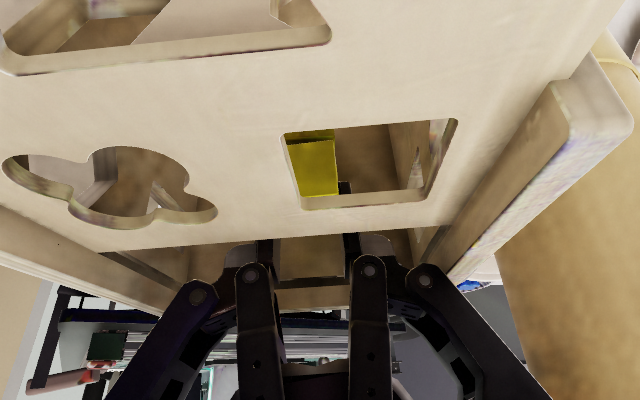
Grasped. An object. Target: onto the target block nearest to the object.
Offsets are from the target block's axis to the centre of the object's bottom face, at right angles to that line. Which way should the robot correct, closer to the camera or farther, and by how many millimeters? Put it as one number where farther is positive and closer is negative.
+4.0 mm

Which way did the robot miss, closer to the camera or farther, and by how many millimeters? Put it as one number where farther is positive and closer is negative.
-4.0 mm

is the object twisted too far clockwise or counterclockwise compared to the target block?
counterclockwise

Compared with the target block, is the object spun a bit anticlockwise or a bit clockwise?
anticlockwise

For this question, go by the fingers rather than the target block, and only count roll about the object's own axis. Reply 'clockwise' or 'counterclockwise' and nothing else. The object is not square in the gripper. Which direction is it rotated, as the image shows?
counterclockwise

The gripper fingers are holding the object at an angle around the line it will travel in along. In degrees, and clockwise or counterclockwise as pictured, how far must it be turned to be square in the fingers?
6 degrees, clockwise

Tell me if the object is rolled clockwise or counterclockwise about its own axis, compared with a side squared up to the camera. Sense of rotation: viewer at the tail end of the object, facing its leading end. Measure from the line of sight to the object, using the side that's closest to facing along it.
counterclockwise

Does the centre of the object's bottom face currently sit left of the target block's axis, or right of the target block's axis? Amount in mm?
left, 0.2 mm

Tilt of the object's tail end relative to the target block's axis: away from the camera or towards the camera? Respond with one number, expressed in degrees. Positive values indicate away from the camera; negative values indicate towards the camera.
-1

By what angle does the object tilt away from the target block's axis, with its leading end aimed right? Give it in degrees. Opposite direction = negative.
-1

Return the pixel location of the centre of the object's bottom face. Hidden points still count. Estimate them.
(305, 161)

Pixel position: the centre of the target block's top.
(305, 156)

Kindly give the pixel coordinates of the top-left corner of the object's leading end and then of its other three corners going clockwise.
(267, 147), (332, 139), (337, 174), (281, 180)

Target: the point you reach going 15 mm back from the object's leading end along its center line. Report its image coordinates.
(306, 188)

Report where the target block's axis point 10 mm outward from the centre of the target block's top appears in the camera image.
(305, 173)

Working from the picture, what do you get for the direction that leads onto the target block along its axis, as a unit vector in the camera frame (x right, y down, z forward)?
[-0.05, -0.88, 0.47]

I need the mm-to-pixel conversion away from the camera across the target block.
1.2

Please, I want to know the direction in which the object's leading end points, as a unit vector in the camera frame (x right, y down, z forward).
[-0.06, -0.88, 0.48]

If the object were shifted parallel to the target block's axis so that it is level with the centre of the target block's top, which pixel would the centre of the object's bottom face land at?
(304, 152)

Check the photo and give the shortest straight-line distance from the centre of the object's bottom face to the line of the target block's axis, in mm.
4.0 mm
